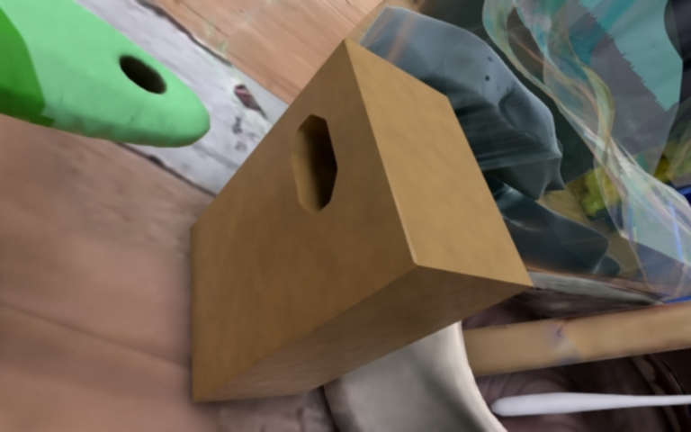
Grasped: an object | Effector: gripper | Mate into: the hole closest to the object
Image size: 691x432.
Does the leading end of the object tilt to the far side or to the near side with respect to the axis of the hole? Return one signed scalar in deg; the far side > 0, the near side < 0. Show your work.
If it were straight, the object would be seen about 72° from end-on
It's seen about 66° from end-on
Its tail end leans 72 - 66 = 6° to the near side, so its leading end points to the far side
=> 6
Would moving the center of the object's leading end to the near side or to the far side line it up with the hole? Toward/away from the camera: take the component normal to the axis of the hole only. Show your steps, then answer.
Leading end at (205, 127), hole at (312, 162)
Gap along the axis ≈ 30.7 mm
Pushed straight in, it lands at (321, 165)
Its miss has a component of 9.5 px to the near side
Scale that way ≈ 2.09 px/mm
Offset = 9.5 / 2.09 = 4.5 mm
=> far side
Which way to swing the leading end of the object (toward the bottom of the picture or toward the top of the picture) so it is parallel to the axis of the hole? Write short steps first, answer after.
Leading end at (205, 127)
30 mm back along its center line: (40, 51)
If it were straight, that would be at (33, 70)
The difference has a component of 19.3 px toward the top of the picture
At about 6.12 px/mm, that's 19.3 / 6.12 = 3.2 mm
Its tail end leans asin(3.2 / 30) = 6° that way, so its leading end points toward the bottom of the picture
=> up
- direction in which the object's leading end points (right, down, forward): [0.66, 0.26, 0.71]
